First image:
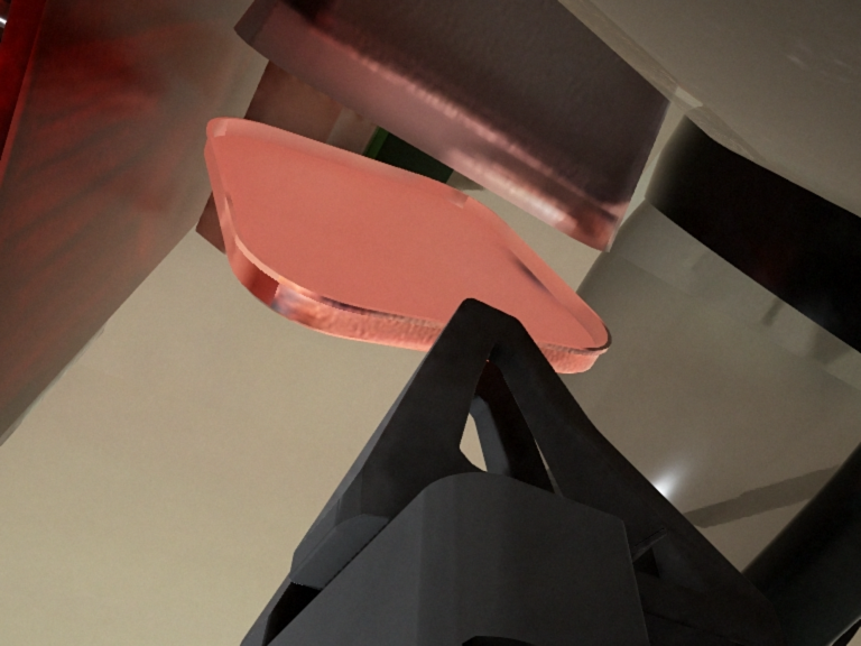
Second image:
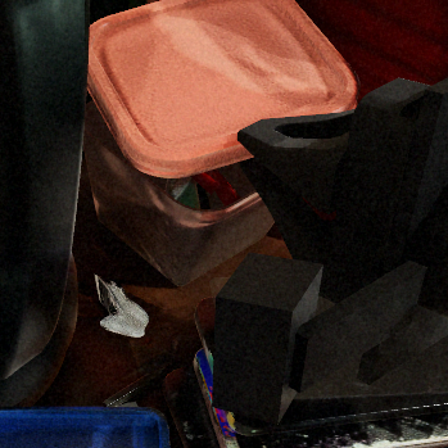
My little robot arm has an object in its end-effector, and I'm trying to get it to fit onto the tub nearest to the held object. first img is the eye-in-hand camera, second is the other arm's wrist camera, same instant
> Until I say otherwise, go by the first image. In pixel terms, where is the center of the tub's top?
[431, 120]

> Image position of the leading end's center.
[405, 222]

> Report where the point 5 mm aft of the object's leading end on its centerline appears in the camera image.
[398, 237]

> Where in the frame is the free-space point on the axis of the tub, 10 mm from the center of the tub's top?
[413, 153]

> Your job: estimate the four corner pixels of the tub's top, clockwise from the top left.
[208, 27], [294, 16], [541, 167], [632, 273]

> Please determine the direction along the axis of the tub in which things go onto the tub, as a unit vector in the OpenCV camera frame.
[0.50, -0.78, -0.37]

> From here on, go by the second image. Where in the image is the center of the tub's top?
[202, 127]

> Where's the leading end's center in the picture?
[209, 80]

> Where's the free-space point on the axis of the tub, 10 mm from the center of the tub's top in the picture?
[206, 107]

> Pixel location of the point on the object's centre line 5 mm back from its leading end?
[211, 69]

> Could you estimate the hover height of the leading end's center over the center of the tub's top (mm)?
27.4

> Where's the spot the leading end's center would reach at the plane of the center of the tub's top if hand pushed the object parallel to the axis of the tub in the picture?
[197, 136]

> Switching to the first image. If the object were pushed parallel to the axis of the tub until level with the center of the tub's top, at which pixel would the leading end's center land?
[455, 137]

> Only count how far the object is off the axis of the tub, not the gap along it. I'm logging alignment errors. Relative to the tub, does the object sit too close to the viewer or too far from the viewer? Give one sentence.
It sits too close to the viewer.

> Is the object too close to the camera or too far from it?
Too close

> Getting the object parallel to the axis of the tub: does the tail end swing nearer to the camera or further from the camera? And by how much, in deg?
2 degrees nearer

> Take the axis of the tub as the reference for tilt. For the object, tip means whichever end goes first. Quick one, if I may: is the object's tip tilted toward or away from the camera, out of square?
Toward

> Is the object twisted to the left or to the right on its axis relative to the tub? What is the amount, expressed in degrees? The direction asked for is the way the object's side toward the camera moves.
21 degrees right

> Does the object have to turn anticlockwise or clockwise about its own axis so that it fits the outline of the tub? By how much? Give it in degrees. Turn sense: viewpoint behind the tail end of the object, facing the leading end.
21 degrees anticlockwise

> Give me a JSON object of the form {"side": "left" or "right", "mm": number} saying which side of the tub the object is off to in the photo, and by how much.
{"side": "right", "mm": 7.8}

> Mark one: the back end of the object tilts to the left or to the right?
right

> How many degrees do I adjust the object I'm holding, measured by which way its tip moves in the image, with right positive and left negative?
6°
